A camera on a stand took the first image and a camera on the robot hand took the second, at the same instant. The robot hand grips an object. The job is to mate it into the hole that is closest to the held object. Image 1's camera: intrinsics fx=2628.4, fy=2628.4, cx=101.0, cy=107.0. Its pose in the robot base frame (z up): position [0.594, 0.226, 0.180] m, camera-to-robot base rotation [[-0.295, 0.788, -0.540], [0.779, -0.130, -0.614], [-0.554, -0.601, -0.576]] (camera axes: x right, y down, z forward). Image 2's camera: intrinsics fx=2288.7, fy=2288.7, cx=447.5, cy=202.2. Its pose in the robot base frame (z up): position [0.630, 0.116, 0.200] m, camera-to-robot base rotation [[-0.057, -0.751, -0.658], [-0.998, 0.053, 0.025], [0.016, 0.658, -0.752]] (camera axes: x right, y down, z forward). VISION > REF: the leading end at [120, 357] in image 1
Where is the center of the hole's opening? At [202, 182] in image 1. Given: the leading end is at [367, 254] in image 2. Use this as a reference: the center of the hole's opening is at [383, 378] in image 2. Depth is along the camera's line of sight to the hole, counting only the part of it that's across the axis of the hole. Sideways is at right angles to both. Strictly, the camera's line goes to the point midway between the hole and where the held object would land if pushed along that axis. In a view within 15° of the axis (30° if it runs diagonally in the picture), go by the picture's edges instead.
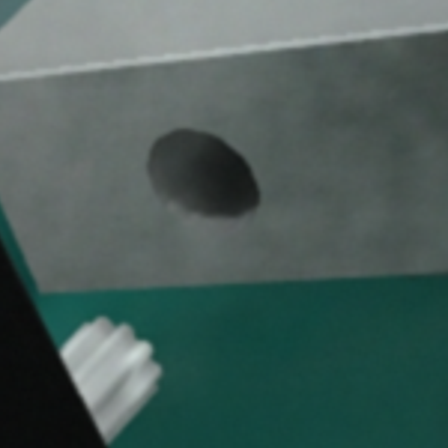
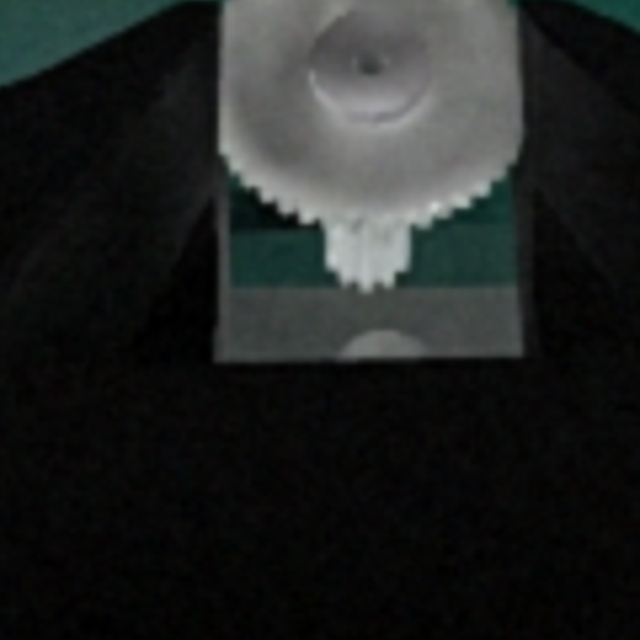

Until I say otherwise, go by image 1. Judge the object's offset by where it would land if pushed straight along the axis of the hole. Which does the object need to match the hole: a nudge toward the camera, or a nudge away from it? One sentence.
It needs a nudge toward the camera.
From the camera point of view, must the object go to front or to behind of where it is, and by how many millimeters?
To front, 2.0 mm
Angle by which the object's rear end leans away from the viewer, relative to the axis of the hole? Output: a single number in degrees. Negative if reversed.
4
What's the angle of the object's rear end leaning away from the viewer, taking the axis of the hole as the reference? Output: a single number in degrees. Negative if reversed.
4
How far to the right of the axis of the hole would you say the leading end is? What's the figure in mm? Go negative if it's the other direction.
3.1
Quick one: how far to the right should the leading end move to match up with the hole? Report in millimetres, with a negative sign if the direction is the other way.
-3.1
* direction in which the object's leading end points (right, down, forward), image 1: [0.54, -0.52, 0.66]
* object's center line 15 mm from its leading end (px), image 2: [369, 156]
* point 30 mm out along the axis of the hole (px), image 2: [350, 201]
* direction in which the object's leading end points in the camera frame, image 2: [-0.04, 0.46, 0.89]
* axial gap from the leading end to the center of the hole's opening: 14.4 mm
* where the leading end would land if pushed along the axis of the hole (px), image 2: [382, 335]
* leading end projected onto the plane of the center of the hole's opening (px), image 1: [225, 229]
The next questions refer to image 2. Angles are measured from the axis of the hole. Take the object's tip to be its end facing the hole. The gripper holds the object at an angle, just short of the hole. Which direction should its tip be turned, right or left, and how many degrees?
Right, 5 degrees
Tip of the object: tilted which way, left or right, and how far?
5° to the left
